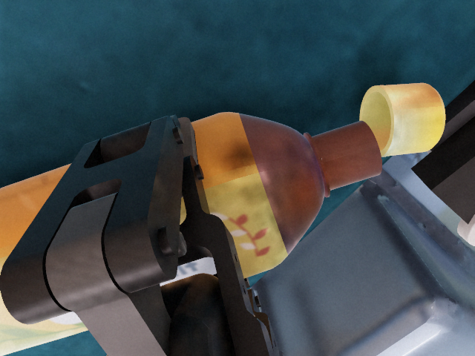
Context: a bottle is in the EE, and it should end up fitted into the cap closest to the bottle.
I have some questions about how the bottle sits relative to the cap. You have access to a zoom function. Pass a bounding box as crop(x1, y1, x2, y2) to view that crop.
crop(220, 40, 470, 290)
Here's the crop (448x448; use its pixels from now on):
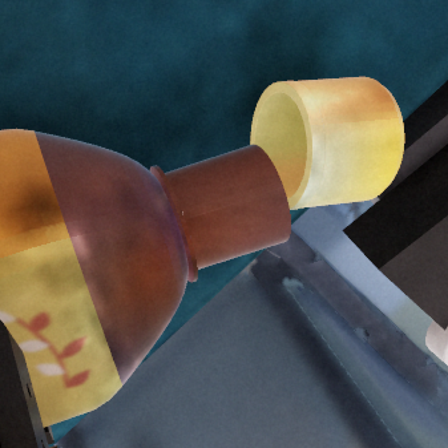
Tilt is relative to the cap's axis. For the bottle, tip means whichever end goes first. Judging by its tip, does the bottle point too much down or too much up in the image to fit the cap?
up
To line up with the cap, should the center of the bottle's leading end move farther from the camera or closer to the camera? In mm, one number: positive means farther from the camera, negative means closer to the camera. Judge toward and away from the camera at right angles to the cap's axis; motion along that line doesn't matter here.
1.2
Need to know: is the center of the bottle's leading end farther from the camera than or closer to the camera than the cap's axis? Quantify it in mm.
1.2 mm closer
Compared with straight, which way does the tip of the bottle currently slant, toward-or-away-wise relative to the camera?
Toward the camera
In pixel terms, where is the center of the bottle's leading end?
(268, 193)
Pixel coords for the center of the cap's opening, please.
(278, 147)
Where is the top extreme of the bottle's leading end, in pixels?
(252, 144)
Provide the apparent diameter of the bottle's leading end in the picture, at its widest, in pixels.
103
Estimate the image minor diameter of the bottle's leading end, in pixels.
31
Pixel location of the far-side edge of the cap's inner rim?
(254, 150)
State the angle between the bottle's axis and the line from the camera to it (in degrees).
73
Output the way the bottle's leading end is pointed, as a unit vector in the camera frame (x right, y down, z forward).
[0.95, -0.32, -0.05]
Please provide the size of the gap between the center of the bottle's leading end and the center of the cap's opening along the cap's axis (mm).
4.0
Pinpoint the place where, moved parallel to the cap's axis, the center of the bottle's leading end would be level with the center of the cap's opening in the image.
(283, 191)
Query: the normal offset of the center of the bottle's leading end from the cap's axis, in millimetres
11.0
